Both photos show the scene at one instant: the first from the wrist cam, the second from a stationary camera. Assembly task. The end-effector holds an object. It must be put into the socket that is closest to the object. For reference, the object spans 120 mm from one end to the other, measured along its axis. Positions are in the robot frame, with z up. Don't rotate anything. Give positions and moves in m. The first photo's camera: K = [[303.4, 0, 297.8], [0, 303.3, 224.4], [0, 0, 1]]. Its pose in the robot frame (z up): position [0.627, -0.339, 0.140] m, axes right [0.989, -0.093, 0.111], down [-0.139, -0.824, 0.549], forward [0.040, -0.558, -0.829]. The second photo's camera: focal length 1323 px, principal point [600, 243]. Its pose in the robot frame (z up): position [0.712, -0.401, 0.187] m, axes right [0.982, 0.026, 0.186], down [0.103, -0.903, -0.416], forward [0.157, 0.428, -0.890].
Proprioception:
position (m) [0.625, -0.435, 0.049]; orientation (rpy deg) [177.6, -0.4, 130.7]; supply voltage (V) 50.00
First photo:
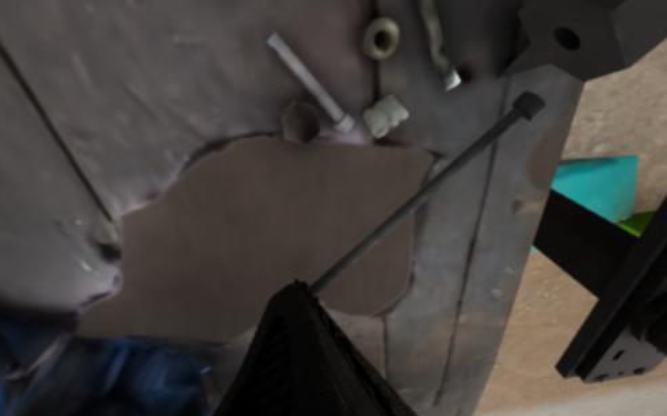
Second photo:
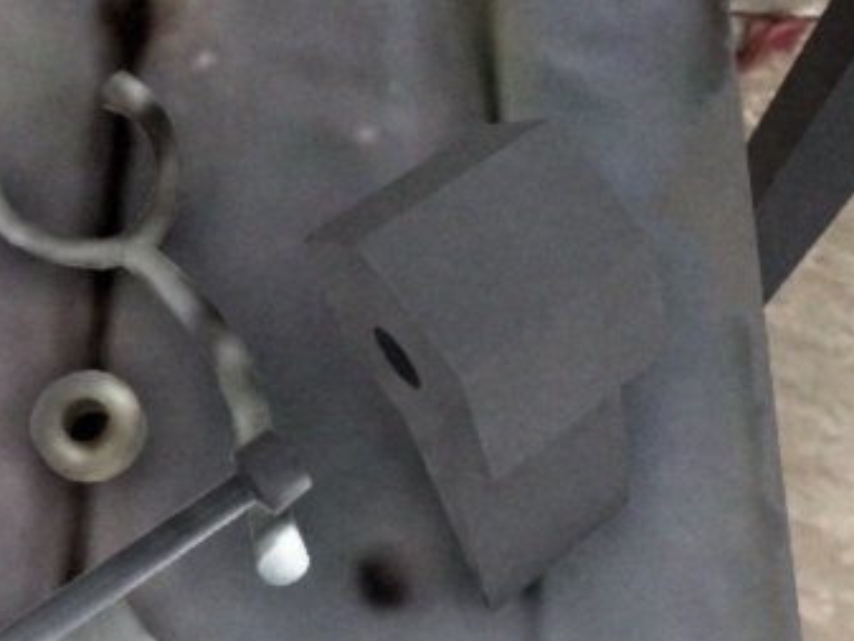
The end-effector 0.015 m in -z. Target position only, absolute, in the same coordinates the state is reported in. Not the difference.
[0.625, -0.435, 0.034]
